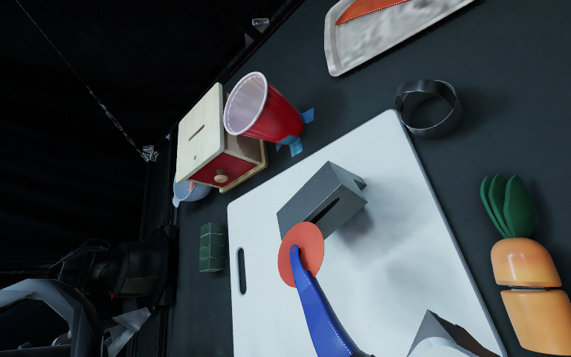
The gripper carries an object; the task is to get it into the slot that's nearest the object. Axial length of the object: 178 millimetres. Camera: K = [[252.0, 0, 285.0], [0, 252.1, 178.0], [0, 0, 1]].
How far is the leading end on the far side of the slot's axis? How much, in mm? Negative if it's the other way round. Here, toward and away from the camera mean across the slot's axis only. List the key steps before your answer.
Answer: Leading end at (288, 231), slot at (317, 217)
Gap along the axis ≈ 3.5 mm
Pushed straight in, it lands at (287, 229)
Its miss has a component of 2.4 px away from the camera
Scale that way ≈ 0.67 px/mm
Offset = 2.4 / 0.67 = 3.6 mm
So: +3.6

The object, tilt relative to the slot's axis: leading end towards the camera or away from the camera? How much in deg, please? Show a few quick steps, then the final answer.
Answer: Leading end at (288, 231)
50 mm back along its center line: (307, 269)
If it were straight, that would be at (297, 273)
The difference has a component of 0.4 px towards the camera
At about 0.68 px/mm, that's 0.4 / 0.68 = 0.6 mm
Its back end leans asin(0.6 / 50) = 1° that way, so its leading end points away from the camera
So: away, 1 degree

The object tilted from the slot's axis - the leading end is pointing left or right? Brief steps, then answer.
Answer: Leading end at (288, 231)
50 mm back along its center line: (307, 269)
If it were straight, that would be at (297, 273)
The difference has a component of 11.2 px right
At about 1.14 px/mm, that's 11.2 / 1.14 = 9.8 mm
Its back end leans asin(9.8 / 50) = 11° that way, so its leading end points left
So: left
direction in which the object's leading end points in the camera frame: [-0.34, -0.49, 0.80]
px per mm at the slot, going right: 1.0
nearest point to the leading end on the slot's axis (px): (318, 220)
